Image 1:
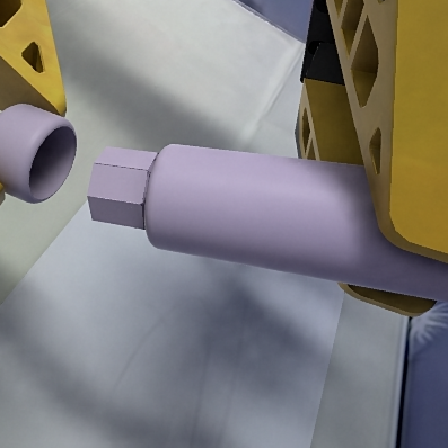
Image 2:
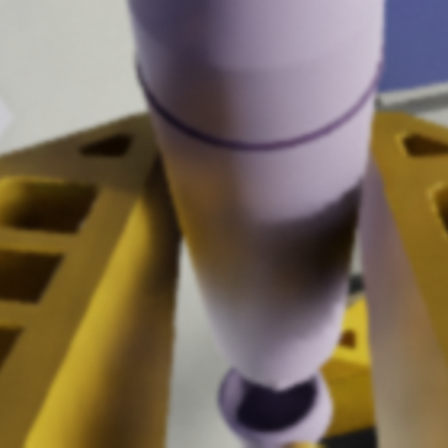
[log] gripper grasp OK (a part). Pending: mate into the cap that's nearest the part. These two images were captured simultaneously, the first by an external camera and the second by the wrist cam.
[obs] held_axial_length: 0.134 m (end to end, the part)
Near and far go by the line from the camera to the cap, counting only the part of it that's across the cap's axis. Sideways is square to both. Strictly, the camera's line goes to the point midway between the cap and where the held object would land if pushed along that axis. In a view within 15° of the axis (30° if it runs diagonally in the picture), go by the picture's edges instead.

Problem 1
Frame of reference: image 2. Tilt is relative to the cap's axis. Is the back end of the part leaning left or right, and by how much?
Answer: Right, 5°

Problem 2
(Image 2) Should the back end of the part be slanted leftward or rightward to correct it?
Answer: It should be slanted leftward.

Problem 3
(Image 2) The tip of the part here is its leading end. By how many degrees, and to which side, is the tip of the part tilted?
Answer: 5° to the left

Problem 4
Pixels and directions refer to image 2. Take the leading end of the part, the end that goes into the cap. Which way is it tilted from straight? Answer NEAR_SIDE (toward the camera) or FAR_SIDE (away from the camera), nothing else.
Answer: FAR_SIDE

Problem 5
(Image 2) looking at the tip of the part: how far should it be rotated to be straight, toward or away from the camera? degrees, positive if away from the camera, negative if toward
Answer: -13°

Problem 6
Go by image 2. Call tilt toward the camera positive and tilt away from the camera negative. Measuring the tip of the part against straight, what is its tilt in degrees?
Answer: -13°

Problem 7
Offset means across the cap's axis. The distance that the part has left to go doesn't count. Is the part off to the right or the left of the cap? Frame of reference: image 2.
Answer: It's off to the right.

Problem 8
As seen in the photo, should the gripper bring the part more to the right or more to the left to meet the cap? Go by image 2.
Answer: It should bring it more to the left.

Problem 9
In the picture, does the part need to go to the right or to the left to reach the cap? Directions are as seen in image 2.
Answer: It needs to go to the left.
